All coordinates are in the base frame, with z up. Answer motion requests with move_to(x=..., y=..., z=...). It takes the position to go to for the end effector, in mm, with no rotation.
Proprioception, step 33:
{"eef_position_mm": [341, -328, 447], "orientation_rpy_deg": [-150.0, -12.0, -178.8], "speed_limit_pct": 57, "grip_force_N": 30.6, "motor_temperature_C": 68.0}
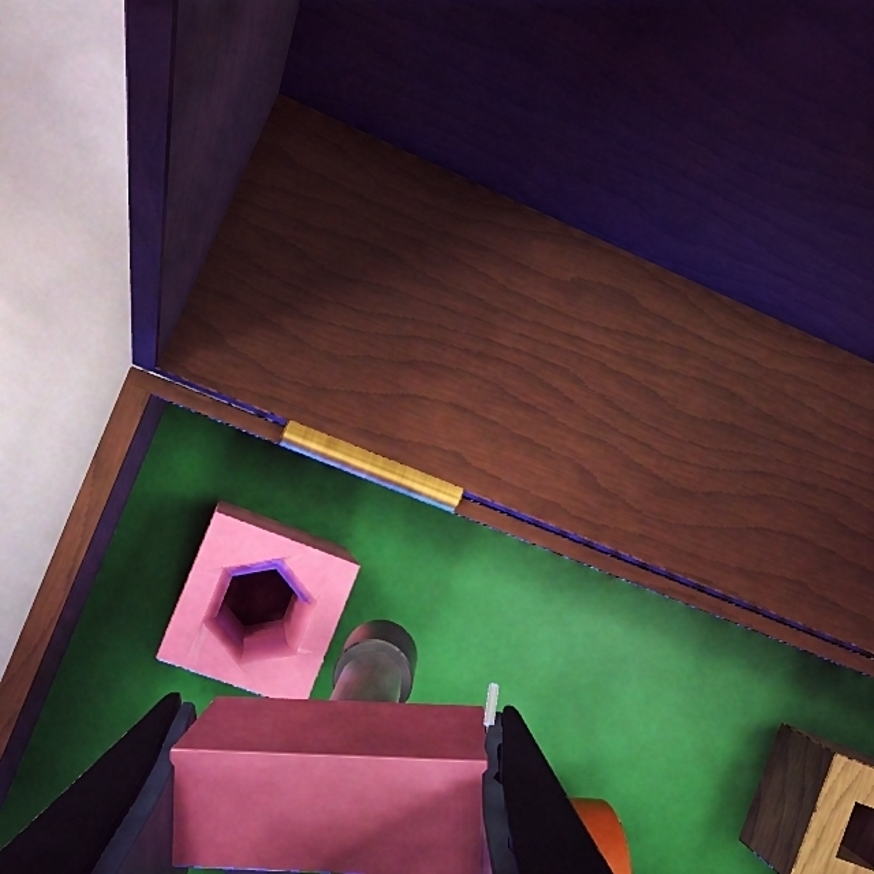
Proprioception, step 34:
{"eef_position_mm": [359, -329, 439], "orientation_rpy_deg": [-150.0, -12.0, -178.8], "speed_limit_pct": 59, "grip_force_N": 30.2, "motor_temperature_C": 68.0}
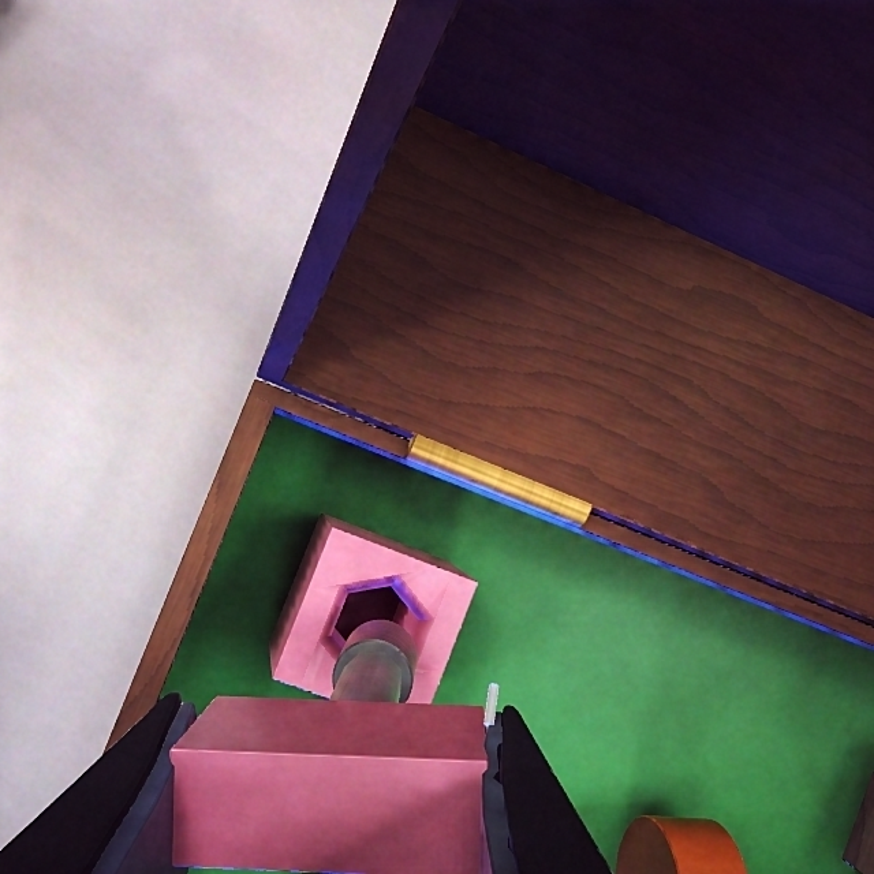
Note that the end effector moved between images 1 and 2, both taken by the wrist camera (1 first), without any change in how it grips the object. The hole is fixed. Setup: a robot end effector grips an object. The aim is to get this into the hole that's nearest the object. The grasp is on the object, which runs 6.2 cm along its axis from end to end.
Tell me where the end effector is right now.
[359, -329, 439]
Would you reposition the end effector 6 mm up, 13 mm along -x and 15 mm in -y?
move_to(x=346, y=-344, z=445)
